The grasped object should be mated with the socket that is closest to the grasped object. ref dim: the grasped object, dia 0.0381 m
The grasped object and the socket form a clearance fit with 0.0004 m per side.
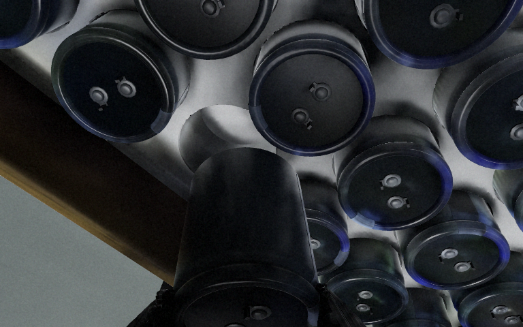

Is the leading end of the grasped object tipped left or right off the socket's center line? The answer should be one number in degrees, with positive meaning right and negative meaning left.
-8
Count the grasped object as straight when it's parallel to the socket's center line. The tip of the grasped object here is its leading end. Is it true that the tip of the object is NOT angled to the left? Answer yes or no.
no
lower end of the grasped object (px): x=245, y=189
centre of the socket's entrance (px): x=227, y=149
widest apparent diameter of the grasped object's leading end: 109 px
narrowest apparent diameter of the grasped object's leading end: 81 px
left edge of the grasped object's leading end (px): x=191, y=180
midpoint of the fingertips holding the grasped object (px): x=247, y=306
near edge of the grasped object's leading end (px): x=258, y=146
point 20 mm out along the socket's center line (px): x=217, y=180
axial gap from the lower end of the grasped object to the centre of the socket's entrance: 21 mm
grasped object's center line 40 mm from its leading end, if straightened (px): x=224, y=286
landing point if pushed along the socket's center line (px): x=253, y=155
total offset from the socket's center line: 11 mm
